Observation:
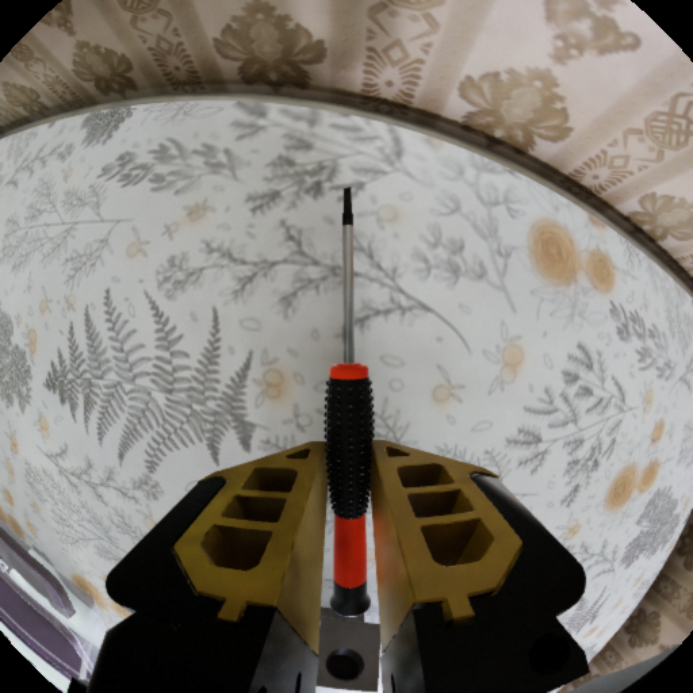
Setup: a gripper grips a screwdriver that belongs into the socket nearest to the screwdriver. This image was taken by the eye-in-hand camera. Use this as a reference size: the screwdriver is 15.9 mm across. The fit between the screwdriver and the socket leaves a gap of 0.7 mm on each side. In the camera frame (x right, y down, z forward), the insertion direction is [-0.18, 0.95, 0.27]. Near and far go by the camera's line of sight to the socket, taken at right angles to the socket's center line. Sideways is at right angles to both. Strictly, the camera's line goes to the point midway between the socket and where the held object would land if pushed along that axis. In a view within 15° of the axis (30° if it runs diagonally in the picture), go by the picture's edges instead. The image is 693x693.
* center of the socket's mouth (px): [345, 664]
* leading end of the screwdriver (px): [350, 603]
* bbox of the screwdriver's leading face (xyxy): [329, 590, 370, 618]
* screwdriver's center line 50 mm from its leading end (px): [349, 505]
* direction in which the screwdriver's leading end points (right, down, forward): [0.01, 1.00, 0.07]
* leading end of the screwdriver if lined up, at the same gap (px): [363, 641]
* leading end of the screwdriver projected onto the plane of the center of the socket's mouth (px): [335, 633]

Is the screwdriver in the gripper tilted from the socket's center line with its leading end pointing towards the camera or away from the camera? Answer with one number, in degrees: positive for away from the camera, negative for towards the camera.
-6

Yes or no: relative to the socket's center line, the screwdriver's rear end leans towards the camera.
no

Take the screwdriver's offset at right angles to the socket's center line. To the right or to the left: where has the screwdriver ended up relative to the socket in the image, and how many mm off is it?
To the left, 11 mm

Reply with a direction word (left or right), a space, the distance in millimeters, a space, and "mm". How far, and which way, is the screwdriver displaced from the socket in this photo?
left 11 mm

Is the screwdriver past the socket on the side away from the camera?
Yes

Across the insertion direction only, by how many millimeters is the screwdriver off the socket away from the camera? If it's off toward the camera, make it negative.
+13 mm

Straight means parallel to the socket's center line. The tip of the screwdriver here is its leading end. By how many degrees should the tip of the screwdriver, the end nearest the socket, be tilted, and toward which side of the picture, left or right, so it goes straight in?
15° to the left
